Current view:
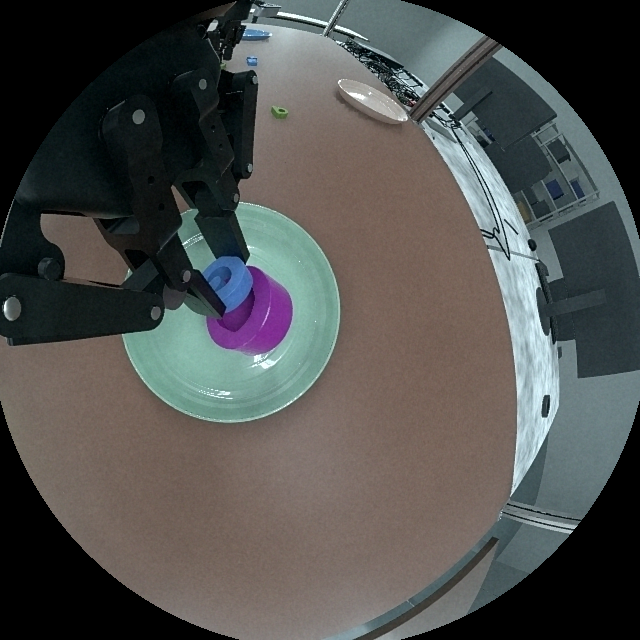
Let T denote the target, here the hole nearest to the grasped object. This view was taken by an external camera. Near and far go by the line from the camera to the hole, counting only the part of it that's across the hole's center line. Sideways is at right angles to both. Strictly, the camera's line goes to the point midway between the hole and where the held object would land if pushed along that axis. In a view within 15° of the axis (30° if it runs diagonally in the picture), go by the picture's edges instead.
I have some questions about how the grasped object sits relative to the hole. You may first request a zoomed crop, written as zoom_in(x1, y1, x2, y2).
zoom_in(170, 220, 290, 340)
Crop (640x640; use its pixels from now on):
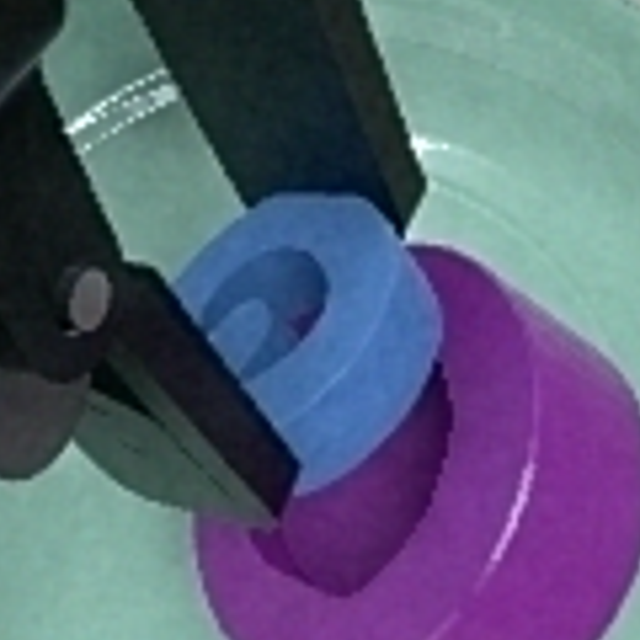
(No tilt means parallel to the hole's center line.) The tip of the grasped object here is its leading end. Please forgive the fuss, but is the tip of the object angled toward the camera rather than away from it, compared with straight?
No
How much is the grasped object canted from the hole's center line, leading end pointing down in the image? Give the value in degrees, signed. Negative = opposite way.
+14.1
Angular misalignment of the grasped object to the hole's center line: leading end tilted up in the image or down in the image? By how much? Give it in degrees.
Down, 14.1°
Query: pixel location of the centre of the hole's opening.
(343, 454)
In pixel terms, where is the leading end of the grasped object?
(319, 365)
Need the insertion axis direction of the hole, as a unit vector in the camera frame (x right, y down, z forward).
[0.36, 0.24, 0.90]
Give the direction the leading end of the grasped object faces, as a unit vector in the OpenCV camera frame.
[0.16, 0.42, 0.89]
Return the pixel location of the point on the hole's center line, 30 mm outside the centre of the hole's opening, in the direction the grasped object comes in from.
(149, 365)
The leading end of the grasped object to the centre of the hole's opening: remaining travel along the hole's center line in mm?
7.6 mm
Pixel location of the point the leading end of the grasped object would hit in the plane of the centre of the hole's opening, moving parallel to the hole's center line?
(362, 387)
